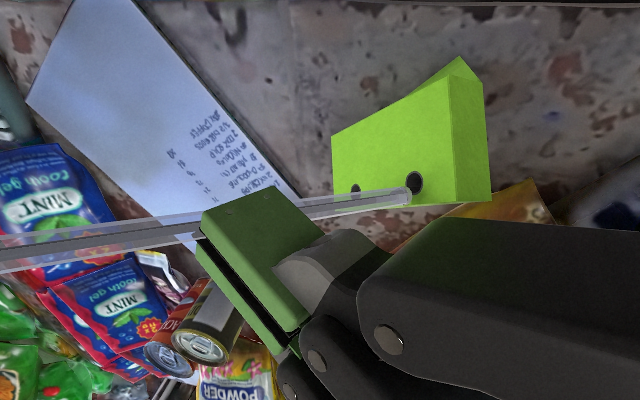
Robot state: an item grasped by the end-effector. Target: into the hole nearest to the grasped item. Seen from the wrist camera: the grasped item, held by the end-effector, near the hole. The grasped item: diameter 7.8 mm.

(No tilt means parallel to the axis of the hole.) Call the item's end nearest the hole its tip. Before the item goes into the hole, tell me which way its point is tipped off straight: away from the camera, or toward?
Away
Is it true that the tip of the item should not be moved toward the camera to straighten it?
No
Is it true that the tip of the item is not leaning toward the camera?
Yes
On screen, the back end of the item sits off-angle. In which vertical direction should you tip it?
Up
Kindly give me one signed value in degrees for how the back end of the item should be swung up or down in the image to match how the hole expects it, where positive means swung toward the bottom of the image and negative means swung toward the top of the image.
-5°
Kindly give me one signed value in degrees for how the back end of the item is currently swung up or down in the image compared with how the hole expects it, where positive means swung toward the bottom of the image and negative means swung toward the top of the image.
+5°
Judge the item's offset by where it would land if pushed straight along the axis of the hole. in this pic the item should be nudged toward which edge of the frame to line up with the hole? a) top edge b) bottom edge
a
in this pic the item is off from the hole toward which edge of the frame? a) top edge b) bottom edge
b
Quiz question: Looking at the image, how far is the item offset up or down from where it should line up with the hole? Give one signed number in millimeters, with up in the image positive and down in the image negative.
-5.2 mm
